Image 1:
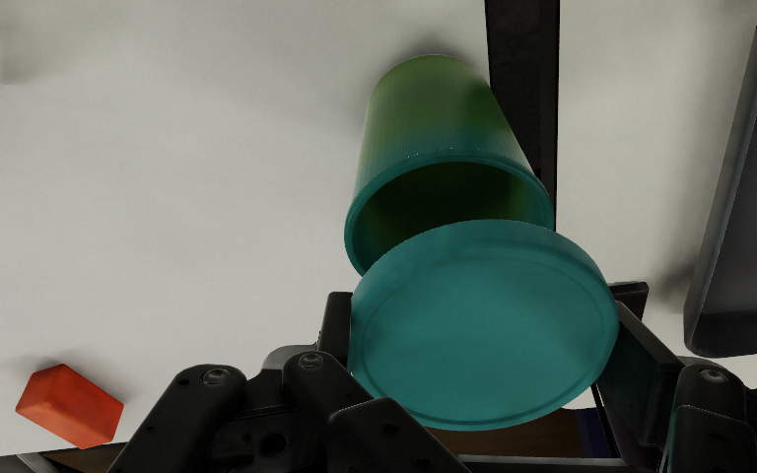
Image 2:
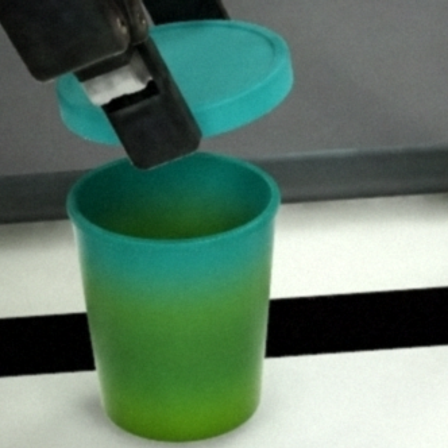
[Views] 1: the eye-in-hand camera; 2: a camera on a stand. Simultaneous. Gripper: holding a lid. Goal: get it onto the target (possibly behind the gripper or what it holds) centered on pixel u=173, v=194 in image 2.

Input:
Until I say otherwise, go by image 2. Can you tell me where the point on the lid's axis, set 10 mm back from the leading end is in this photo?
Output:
(172, 65)
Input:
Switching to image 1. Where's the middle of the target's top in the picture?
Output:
(448, 239)
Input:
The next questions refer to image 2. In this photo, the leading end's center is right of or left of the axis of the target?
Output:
right
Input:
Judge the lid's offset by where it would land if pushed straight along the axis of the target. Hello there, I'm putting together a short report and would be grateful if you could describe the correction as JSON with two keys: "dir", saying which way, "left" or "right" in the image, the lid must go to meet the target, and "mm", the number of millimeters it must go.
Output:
{"dir": "left", "mm": 2}
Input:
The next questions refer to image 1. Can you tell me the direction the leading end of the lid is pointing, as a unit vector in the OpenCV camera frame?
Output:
[0.00, -0.60, 0.80]
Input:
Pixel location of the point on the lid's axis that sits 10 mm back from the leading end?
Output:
(481, 351)
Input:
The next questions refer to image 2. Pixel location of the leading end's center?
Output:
(177, 94)
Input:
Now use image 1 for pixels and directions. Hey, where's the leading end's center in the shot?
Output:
(475, 324)
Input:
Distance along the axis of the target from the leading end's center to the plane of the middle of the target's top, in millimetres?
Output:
32 mm
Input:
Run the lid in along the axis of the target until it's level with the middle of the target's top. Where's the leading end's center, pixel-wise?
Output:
(461, 243)
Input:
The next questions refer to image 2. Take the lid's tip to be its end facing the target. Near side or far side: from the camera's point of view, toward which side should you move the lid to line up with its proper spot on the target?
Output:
Near side
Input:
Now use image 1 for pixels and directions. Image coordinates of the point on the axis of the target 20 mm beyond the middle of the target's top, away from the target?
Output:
(455, 287)
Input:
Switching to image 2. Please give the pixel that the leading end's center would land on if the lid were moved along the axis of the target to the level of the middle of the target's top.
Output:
(180, 188)
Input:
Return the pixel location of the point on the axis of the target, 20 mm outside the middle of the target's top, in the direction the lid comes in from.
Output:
(171, 136)
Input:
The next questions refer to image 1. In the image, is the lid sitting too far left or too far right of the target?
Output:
Right
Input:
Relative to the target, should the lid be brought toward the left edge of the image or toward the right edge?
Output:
It should be brought toward the left edge.
